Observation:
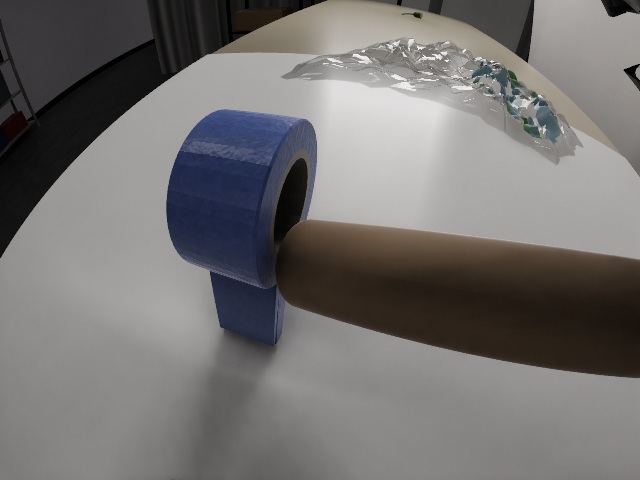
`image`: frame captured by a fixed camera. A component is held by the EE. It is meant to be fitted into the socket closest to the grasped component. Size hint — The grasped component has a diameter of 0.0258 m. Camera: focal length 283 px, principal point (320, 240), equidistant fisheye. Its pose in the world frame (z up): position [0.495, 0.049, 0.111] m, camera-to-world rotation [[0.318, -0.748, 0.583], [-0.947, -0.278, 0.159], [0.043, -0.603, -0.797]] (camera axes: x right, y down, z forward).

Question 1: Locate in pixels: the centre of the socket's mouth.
(292, 205)
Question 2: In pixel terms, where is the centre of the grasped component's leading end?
(301, 262)
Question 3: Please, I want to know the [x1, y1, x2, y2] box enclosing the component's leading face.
[271, 219, 325, 303]
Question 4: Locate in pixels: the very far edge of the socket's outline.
(302, 212)
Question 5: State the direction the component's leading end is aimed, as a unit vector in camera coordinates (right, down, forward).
[-0.82, -0.12, 0.56]
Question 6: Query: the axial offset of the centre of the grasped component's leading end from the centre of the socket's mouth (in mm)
5
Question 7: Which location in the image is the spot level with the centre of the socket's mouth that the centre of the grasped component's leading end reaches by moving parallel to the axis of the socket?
(284, 257)
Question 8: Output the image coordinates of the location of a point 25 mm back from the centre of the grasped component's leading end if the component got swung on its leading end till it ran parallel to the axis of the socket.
(384, 284)
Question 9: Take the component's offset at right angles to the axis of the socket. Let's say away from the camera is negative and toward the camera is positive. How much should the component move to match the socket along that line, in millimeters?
+6 mm
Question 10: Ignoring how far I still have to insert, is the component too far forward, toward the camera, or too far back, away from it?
It's too far back.
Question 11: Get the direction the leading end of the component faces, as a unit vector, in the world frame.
[0.15, 0.90, -0.41]
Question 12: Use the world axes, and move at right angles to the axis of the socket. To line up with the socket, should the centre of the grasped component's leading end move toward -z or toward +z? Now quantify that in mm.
14 mm +z
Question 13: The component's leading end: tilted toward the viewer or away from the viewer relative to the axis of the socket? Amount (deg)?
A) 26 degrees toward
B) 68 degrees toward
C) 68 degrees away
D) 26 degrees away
D
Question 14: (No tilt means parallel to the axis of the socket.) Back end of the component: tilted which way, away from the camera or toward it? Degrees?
Toward the camera, 26°
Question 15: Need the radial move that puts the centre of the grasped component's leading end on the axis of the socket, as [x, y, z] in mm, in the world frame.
[8.7, 0.3, 13.5]
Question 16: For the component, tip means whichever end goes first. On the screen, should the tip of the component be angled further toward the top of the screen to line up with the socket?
Yes
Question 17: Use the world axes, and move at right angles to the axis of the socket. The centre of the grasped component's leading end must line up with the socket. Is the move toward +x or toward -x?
+x
